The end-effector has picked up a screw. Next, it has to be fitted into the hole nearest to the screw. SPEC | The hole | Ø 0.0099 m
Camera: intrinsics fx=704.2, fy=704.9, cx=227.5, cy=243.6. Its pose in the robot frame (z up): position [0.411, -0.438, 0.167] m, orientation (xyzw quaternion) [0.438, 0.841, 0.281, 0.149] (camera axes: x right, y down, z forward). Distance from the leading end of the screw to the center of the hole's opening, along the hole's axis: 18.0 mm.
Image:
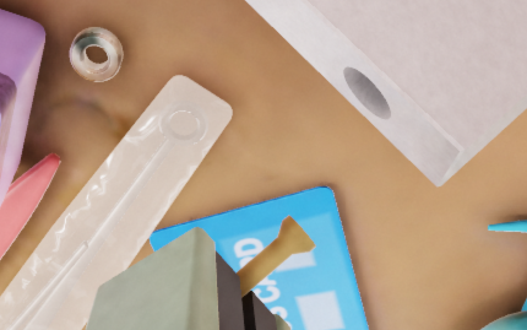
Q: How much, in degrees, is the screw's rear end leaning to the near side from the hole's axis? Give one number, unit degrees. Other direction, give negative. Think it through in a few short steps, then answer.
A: If it were straight, the screw would be seen about 82° from end-on
It's seen about 86° from end-on
Its rear end leans 86 - 82 = 4° to the far side, so its leading end points to the near side
So: -4

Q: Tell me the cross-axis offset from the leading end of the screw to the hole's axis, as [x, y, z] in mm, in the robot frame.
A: [-11.0, -14.8, 10.5]

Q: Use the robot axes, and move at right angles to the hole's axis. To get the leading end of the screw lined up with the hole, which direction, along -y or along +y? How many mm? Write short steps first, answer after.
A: Move toward the bottom of the picture ≈ -9.3 mm, along [0.09, 0.88, 0.46]
Move to the far side ≈ -19.1 mm, along [0.53, 0.35, -0.77]
y: -9.3 × 0.88 + -19.1 × 0.35 = -14.9 mm
So: 14.9 mm -y

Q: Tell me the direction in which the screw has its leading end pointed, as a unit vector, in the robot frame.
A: [-0.87, 0.32, -0.38]

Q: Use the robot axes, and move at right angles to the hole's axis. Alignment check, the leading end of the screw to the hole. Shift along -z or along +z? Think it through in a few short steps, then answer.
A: Move toward the bottom of the picture ≈ -9.3 mm, along [0.09, 0.88, 0.46]
Move to the far side ≈ -19.1 mm, along [0.53, 0.35, -0.77]
z: -9.3 × 0.46 + -19.1 × -0.77 = 10.4 mm
So: +z

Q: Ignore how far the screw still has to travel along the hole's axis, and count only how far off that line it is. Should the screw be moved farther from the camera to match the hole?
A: No

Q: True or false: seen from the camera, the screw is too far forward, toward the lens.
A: False
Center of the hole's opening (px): (366, 93)
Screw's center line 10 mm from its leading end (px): (258, 268)
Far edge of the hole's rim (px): (359, 101)
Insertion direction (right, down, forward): [0.74, -0.67, 0.04]
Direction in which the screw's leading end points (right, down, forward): [0.76, -0.65, -0.02]
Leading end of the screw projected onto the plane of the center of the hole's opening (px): (379, 161)
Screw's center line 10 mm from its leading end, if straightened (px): (259, 269)
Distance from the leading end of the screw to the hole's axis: 21.2 mm
